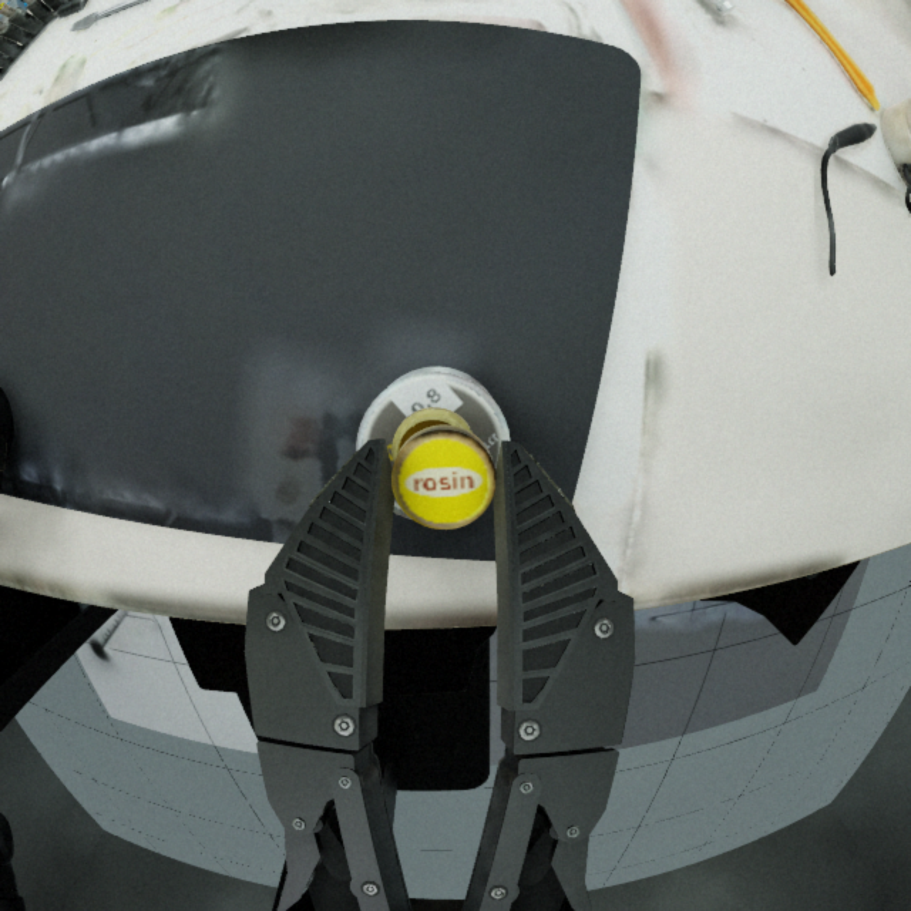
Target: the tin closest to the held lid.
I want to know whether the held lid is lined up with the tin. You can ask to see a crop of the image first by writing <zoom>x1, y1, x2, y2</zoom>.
<zoom>360, 380, 530, 550</zoom>
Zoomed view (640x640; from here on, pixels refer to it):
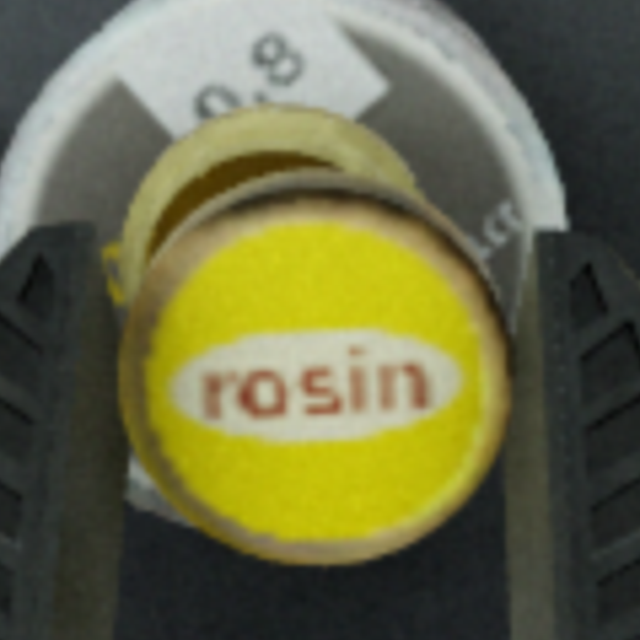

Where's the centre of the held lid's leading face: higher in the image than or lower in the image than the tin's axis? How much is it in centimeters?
Lower, 0.06 cm

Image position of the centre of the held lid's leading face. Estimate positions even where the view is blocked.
(317, 355)

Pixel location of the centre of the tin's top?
(275, 284)

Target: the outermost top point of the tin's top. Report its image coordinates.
(274, 136)

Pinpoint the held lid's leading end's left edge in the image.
(128, 355)

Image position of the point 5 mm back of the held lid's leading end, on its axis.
(316, 375)

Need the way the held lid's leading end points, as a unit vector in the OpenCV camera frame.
[0.00, -0.26, 0.96]

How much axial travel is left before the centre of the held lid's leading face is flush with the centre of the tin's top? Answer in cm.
Hard to tell when looking along the axis: roughly 1.30 to 2.90 cm. A look from the side would settle it.

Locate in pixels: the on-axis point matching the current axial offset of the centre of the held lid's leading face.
(266, 348)

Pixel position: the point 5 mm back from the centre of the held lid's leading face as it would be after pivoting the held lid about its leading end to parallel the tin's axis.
(317, 375)

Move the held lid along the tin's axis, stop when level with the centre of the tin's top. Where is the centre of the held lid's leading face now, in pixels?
(320, 291)

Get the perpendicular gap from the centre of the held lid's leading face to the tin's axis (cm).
0.41 cm
